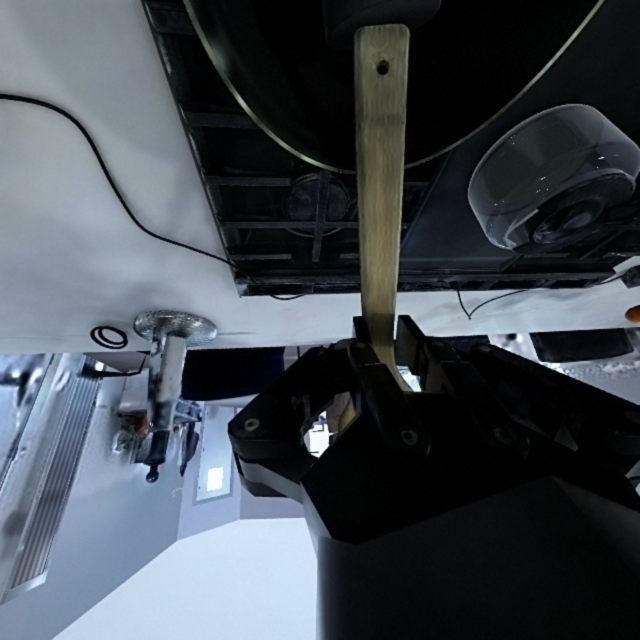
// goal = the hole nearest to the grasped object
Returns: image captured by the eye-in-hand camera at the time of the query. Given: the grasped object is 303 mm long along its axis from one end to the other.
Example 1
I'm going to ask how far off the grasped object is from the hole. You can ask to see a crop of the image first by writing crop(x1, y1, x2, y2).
crop(230, 0, 510, 280)
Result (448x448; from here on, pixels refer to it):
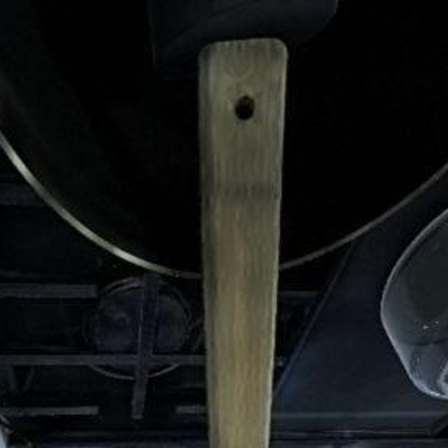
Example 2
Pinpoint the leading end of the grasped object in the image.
(241, 45)
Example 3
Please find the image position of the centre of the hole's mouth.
(240, 44)
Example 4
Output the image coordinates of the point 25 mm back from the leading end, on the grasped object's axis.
(241, 137)
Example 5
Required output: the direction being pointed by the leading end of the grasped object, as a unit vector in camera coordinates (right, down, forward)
[-0.06, -0.98, -0.21]
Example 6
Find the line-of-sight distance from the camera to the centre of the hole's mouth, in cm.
21.3 cm
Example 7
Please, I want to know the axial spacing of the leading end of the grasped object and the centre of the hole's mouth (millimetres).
3.4 mm
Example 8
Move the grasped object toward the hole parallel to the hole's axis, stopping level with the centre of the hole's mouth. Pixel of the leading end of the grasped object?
(241, 30)
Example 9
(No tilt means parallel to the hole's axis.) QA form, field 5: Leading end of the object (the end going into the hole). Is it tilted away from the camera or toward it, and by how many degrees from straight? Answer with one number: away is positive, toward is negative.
21°
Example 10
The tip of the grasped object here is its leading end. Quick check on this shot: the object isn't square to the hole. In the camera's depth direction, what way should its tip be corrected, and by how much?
Toward the camera, 21°
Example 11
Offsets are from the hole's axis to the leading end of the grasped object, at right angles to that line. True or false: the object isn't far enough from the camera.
True
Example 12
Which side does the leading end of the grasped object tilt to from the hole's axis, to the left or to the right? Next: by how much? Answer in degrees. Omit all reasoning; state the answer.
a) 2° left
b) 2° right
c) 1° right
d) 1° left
b
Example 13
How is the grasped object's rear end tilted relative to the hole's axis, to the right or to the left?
left
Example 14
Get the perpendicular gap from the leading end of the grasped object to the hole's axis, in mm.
12.1 mm
